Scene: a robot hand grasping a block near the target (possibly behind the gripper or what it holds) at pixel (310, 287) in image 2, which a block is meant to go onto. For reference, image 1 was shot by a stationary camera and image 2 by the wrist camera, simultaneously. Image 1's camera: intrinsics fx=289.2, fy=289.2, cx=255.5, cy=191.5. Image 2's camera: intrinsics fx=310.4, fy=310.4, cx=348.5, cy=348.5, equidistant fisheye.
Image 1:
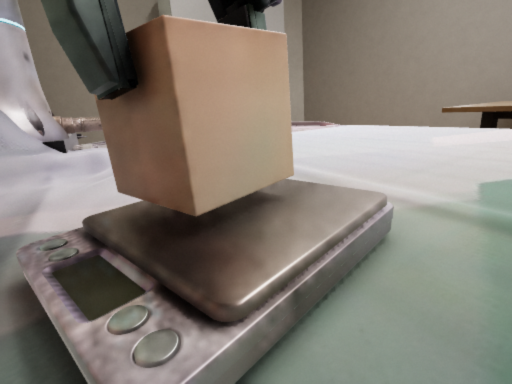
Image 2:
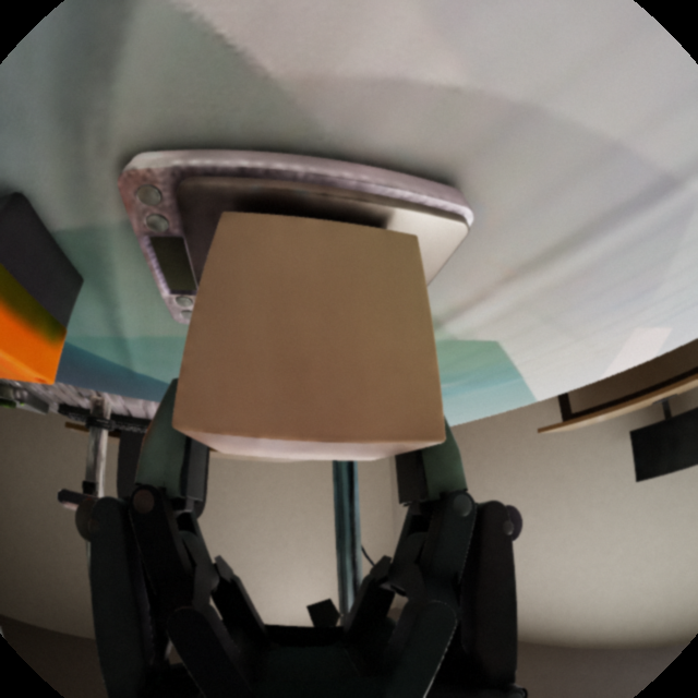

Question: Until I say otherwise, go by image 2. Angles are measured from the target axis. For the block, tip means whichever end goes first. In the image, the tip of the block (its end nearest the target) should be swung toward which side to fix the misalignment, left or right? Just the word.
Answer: left

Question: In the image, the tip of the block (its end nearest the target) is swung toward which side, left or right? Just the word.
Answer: right

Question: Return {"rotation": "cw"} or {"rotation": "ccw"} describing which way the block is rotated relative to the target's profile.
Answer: {"rotation": "ccw"}

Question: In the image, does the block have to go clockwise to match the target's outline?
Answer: Yes.

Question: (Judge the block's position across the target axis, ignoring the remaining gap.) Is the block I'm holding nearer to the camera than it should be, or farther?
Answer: It's nearer than it should be.

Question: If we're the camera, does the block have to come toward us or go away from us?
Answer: away from us
